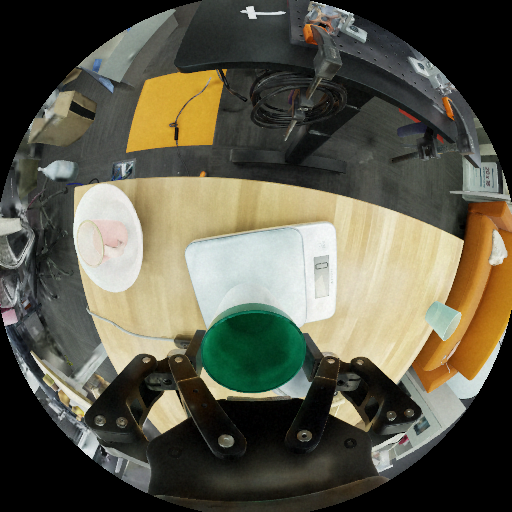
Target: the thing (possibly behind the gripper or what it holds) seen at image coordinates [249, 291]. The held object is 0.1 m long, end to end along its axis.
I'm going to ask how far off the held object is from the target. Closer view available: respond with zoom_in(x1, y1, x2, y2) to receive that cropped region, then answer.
zoom_in(110, 160, 390, 440)
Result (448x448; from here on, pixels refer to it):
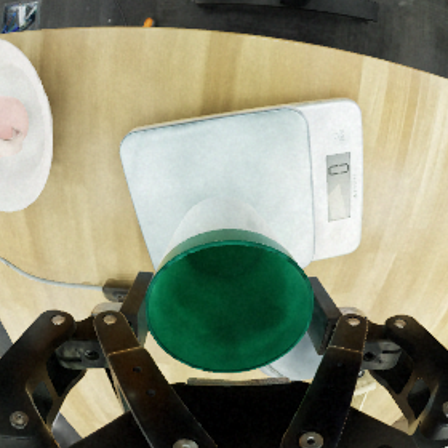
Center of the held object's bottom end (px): x=222, y=237
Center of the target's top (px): x=222, y=210
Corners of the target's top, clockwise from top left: x=113, y=135, x=306, y=104, x=315, y=268, x=159, y=286
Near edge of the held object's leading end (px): x=224, y=196
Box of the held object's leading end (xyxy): [179, 196, 264, 274]
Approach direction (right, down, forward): [0.00, -0.27, 0.96]

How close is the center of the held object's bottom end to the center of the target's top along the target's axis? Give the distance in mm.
Hard to tell at this size: roughly 10 to 34 mm. A closer look would settle it.
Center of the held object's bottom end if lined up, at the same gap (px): x=221, y=227
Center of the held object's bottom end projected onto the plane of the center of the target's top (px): x=223, y=220

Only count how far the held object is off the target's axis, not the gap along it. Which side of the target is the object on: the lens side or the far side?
the far side

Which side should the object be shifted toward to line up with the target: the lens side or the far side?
the lens side

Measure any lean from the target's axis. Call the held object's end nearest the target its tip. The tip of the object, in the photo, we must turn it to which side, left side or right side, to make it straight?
right

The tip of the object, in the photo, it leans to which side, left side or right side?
left

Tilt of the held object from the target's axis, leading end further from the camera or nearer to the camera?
Further

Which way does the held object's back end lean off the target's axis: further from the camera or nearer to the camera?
Nearer
